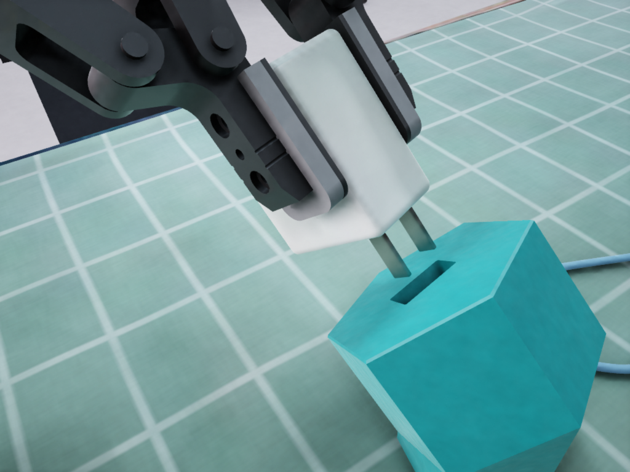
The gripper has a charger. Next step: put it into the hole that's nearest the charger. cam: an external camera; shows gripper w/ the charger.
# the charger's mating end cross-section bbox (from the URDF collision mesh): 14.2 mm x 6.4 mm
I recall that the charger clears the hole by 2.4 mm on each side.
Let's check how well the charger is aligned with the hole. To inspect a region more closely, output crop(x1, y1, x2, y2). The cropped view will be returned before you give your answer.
crop(240, 110, 540, 410)
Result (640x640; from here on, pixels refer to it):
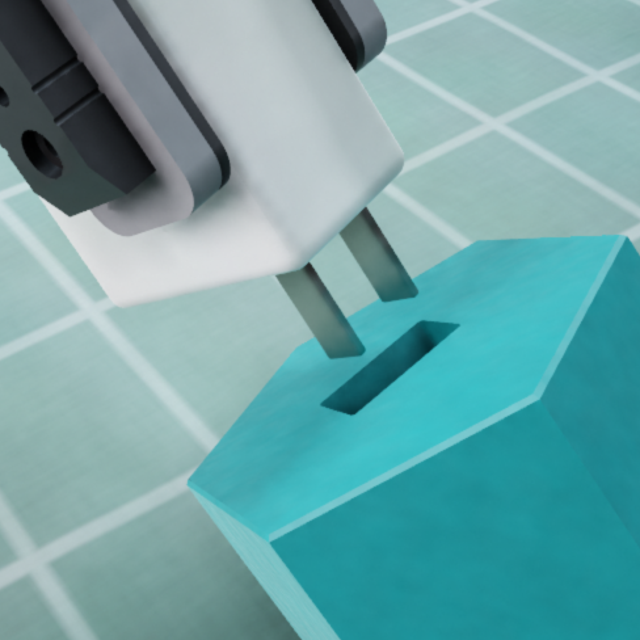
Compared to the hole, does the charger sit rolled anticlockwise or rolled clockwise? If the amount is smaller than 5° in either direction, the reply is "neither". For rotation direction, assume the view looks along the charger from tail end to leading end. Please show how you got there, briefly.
Across its leading end, its midline runs from (345, 359) to (404, 295)
Matched to the hole, that would run from (335, 358) to (415, 294)
So it's rolled about 19° anticlockwise
Final answer: anticlockwise
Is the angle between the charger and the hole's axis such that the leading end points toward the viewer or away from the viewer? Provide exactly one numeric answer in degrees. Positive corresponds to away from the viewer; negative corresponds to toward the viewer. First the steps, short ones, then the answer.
If it were straight, the charger would be seen about 72° from end-on
It's seen about 69° from end-on
Its tail end leans 72 - 69 = 3° toward the viewer, so its leading end points away from the viewer
Final answer: 3
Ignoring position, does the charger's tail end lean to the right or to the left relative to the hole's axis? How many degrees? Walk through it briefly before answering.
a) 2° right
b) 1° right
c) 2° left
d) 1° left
Leading end at (375, 326)
30 mm back along its center line: (254, 137)
If it were straight, that would be at (247, 140)
The difference has a component of 8.2 px to the right
At about 7.93 px/mm, that's 8.2 / 7.93 = 1.0 mm
Its tail end leans asin(1.0 / 30) = 2° that way, so its leading end points to the left
Final answer: a
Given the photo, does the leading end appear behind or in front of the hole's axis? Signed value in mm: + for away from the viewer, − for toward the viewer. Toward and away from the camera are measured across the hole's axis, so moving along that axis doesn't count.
1.1
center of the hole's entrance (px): (388, 365)
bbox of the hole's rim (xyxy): [318, 320, 462, 416]
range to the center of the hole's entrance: 14.9 cm
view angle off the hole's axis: 70°
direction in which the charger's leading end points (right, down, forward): [0.55, 0.81, 0.21]
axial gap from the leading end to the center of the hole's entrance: 5.1 mm
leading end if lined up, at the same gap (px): (367, 334)
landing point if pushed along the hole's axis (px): (396, 357)
